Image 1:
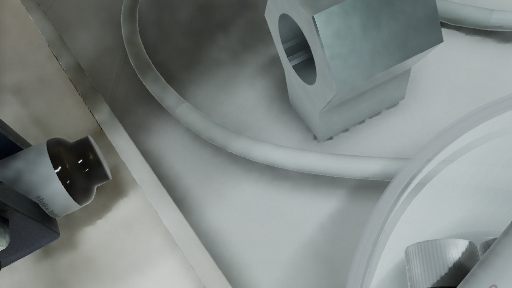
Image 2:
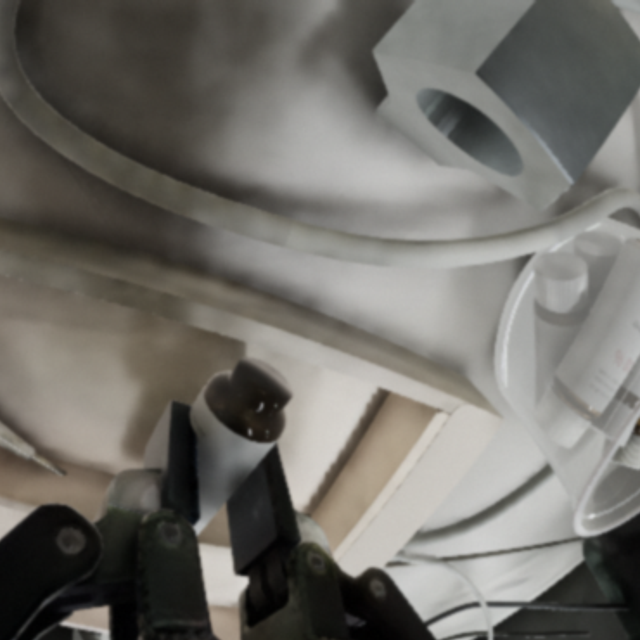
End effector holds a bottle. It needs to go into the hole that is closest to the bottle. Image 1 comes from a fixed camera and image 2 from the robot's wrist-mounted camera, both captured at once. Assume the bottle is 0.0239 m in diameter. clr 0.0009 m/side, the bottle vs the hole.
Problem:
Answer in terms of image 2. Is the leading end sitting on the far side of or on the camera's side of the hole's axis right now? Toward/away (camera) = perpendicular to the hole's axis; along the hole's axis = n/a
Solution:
far side
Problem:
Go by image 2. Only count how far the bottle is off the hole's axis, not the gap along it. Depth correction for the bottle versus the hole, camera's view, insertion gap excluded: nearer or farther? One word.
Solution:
nearer
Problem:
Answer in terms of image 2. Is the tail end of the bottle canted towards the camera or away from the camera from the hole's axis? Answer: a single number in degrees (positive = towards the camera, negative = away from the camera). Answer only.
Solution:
1
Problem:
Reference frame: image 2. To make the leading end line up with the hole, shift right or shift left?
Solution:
right
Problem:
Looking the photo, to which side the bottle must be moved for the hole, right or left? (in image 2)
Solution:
Right
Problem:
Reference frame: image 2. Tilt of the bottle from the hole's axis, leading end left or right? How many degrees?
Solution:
left, 1 degree
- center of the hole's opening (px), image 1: x=296, y=50
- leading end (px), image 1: x=99, y=157
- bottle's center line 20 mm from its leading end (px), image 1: x=39, y=185
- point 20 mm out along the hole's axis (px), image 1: x=243, y=75
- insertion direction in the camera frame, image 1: [0.89, -0.44, 0.15]
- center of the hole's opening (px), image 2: x=469, y=132
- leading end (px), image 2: x=266, y=377
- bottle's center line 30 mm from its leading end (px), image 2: x=210, y=455
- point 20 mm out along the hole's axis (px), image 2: x=414, y=202
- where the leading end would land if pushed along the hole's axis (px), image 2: x=455, y=133
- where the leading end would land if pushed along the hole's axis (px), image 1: x=297, y=63
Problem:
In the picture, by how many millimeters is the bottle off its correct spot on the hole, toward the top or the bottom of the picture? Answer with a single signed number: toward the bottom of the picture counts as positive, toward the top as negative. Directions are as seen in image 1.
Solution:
+4.2 mm
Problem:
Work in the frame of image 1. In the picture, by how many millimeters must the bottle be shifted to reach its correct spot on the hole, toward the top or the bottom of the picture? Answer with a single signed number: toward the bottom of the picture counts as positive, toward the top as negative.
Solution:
-4.2 mm
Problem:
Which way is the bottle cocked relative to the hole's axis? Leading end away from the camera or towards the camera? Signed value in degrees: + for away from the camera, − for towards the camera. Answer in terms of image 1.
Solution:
1
